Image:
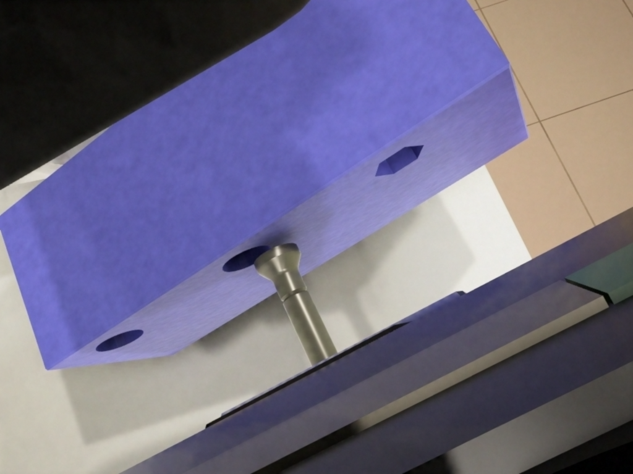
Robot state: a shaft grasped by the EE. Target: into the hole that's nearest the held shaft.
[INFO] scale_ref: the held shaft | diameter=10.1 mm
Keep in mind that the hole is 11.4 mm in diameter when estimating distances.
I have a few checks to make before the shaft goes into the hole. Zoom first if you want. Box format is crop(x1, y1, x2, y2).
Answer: crop(130, 190, 350, 410)
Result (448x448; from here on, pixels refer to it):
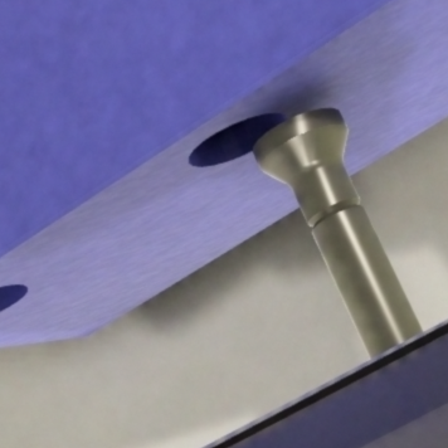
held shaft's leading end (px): (295, 128)
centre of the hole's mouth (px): (238, 140)
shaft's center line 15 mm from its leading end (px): (354, 255)
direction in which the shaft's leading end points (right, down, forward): [-0.43, -0.85, 0.32]
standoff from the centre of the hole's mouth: 1.7 mm
